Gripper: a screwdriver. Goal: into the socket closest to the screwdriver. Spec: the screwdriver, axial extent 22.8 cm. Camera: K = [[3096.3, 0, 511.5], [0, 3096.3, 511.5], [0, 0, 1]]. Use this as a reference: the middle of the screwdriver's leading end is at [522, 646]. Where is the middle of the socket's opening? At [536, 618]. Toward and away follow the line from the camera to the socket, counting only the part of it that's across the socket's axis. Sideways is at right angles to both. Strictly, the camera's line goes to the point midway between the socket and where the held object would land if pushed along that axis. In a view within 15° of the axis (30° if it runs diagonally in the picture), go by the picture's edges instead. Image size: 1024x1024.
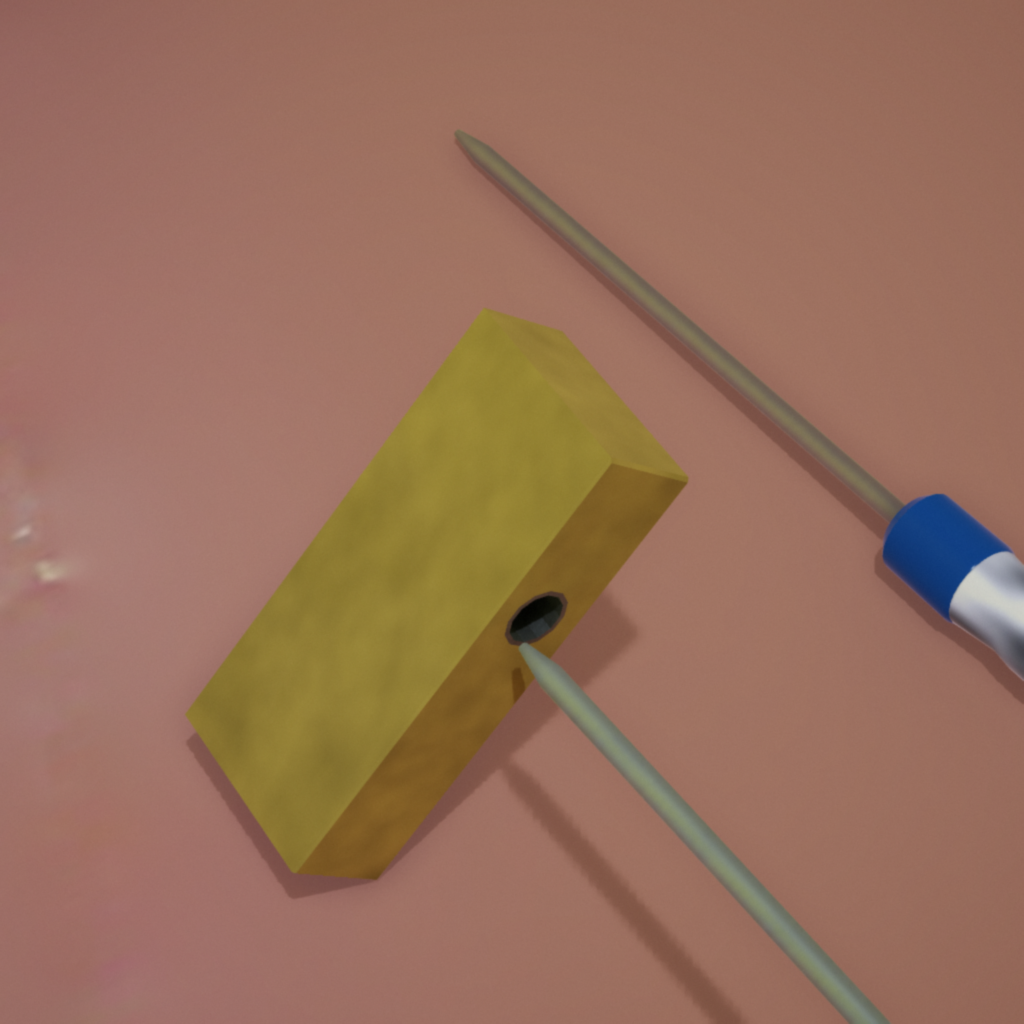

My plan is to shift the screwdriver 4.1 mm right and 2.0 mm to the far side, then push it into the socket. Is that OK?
Not yet. Tilt the screwdriver's tail end 4° left, pivoting on its leading end. Then make that move, and push it straight in.
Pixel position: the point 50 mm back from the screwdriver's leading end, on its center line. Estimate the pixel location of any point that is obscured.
[732, 874]
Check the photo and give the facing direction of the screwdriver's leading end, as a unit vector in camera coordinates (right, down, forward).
[-0.57, -0.60, 0.56]
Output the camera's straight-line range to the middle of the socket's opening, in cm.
45.6 cm
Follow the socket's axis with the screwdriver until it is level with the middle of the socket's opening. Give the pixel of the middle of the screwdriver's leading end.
[510, 630]
